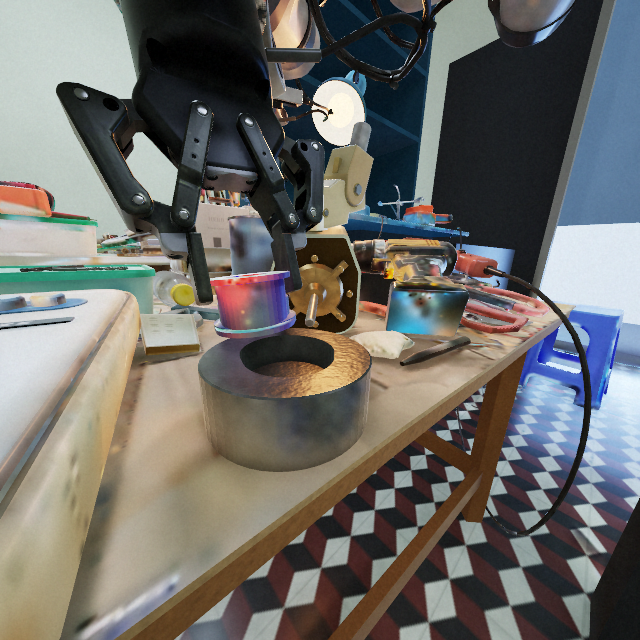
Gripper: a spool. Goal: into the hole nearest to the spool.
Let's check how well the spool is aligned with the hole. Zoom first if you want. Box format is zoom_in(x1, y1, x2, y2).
zoom_in(140, 250, 400, 510)
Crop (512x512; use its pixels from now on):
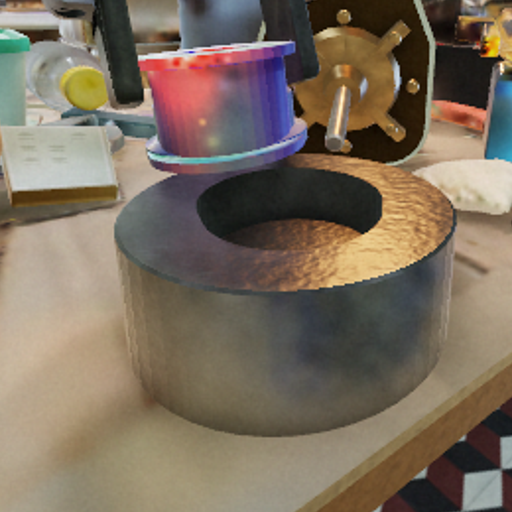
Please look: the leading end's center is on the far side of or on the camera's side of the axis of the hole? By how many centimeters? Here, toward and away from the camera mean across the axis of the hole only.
far side, 3.00 cm
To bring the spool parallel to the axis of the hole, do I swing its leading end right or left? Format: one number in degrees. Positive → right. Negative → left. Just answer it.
-6
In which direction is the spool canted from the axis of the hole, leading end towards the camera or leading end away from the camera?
towards
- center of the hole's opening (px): [292, 200]
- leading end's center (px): [230, 147]
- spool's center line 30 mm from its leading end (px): [216, 59]
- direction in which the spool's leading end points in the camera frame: [0.09, 0.96, 0.25]
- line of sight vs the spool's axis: 76 degrees
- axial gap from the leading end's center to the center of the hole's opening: 0.84 cm
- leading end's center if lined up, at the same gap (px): [292, 174]
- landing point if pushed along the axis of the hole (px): [231, 170]
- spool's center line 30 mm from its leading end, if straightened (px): [226, 59]
